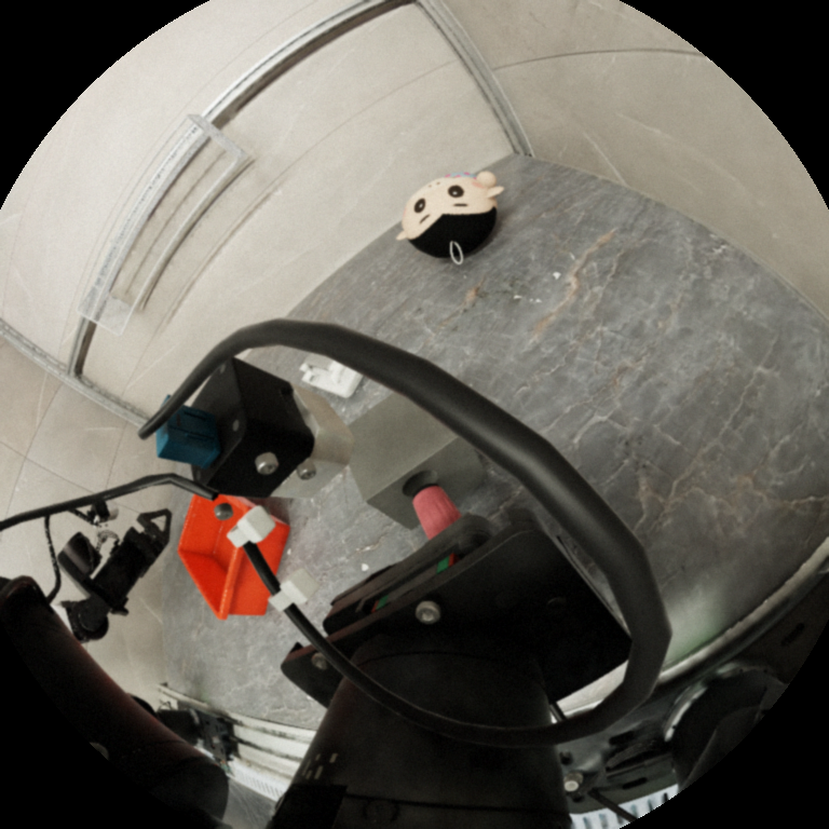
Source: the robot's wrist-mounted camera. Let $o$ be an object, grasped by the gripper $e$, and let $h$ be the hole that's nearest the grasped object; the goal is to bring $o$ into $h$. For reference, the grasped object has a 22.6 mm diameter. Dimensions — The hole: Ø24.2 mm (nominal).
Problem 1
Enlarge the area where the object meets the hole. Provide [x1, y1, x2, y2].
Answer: [370, 430, 480, 540]
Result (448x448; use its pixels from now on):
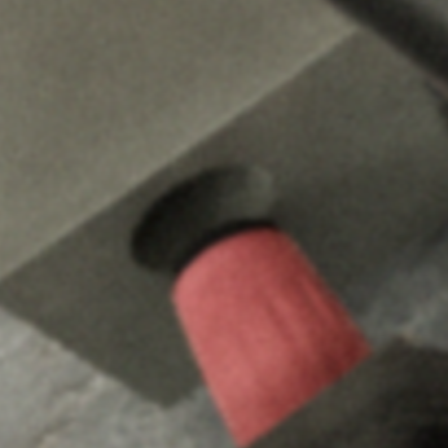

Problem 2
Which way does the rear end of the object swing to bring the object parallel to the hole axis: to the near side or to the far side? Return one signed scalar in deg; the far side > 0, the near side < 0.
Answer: 0

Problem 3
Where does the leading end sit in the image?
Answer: (220, 249)

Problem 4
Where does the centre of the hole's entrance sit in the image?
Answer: (202, 219)

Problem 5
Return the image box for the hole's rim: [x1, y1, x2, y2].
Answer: [129, 164, 273, 272]

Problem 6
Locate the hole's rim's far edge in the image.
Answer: (223, 253)

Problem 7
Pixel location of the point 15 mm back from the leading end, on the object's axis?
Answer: (265, 328)

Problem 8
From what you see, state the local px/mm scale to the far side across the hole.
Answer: 3.4

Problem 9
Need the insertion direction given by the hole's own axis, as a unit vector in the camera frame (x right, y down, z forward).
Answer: [-0.43, -0.60, 0.68]

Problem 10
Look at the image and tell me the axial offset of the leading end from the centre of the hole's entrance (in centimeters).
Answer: 0.59

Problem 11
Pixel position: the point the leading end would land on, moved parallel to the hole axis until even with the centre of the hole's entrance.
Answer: (203, 221)
